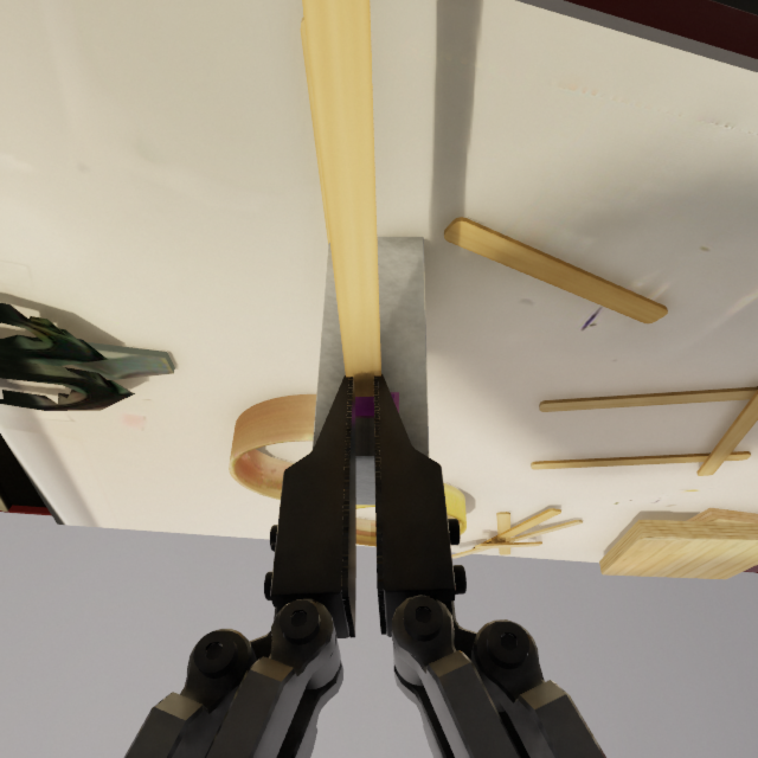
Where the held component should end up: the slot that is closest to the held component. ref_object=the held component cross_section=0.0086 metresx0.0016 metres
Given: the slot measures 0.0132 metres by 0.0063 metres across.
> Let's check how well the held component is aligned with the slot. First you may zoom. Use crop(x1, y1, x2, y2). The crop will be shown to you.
crop(310, 320, 450, 460)
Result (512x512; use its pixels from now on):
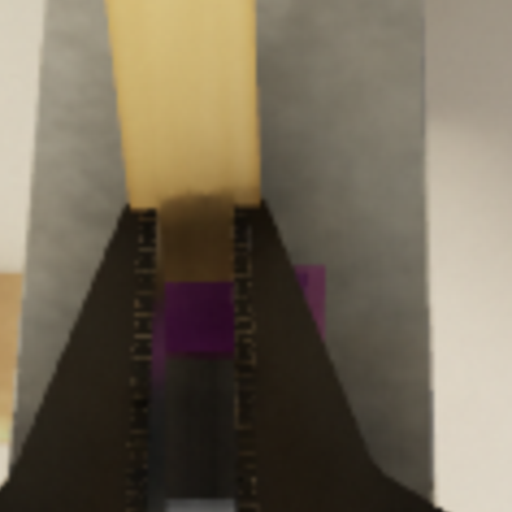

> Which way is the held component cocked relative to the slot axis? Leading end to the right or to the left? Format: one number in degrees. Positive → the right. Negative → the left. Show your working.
Leading end at (200, 272)
20 mm back along its center line: (187, 96)
If it were straight, that would be at (189, 116)
The difference has a component of 0.6 px to the left
At about 16.15 px/mm, that's 0.6 / 16.15 = 0.0 mm
Its rear end leans asin(0.0 / 20) = 0° that way
=> 0

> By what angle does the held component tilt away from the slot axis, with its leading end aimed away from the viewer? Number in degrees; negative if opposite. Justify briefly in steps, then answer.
If it were straight, the held component would be seen about 29° from end-on
It's seen about 33° from end-on
Its rear end leans 33 - 29 = 4° away from the viewer, so its leading end points toward the viewer
=> -4

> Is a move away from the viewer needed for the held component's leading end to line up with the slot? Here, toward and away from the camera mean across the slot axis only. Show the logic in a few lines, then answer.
Leading end at (200, 272), slot at (213, 311)
Gap along the axis ≈ 2.9 mm
Pushed straight in, it lands at (201, 291)
Its miss has a component of 20.3 px away from the viewer
Scale that way ≈ 12.52 px/mm
Offset = 20.3 / 12.52 = 1.6 mm
=> no
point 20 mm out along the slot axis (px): (204, 162)
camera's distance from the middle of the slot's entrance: 15.5 cm
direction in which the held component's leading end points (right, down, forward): [0.02, 0.57, 0.82]
